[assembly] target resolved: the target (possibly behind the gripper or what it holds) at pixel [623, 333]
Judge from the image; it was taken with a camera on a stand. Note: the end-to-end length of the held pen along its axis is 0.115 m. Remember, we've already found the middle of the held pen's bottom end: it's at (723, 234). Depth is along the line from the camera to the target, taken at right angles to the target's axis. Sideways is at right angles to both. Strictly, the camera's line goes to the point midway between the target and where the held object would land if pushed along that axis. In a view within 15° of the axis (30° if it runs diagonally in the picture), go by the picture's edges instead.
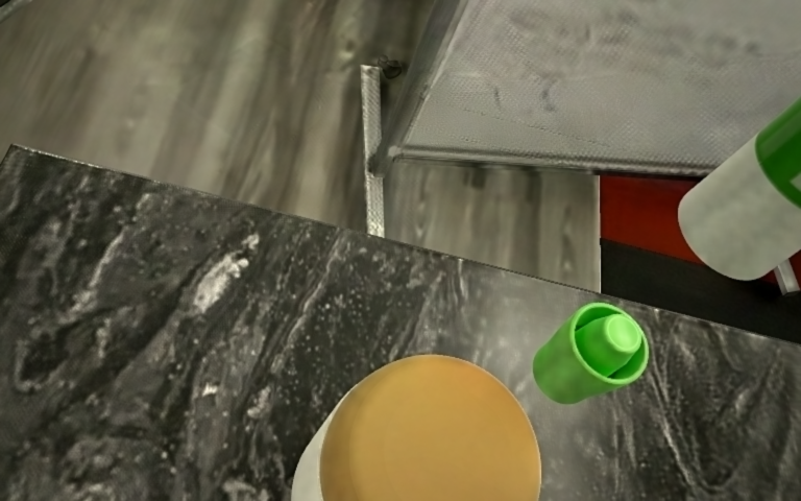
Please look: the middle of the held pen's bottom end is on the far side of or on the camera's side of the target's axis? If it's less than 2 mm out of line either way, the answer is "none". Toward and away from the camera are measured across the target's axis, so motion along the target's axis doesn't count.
Far side

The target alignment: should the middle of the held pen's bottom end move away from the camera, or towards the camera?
Towards

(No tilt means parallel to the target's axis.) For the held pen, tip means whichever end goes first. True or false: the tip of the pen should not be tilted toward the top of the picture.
False

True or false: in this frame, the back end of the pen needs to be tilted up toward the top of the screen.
False

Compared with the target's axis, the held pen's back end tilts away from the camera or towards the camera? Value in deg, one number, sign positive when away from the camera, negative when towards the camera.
4

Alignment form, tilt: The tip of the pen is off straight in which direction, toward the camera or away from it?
The tip is off straight by 4° toward the camera.
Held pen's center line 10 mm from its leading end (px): (765, 201)
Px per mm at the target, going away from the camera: 3.8
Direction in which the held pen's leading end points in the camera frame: [-0.28, 0.50, 0.82]

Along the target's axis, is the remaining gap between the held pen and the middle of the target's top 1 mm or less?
No
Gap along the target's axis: 32.6 mm
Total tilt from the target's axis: 4°
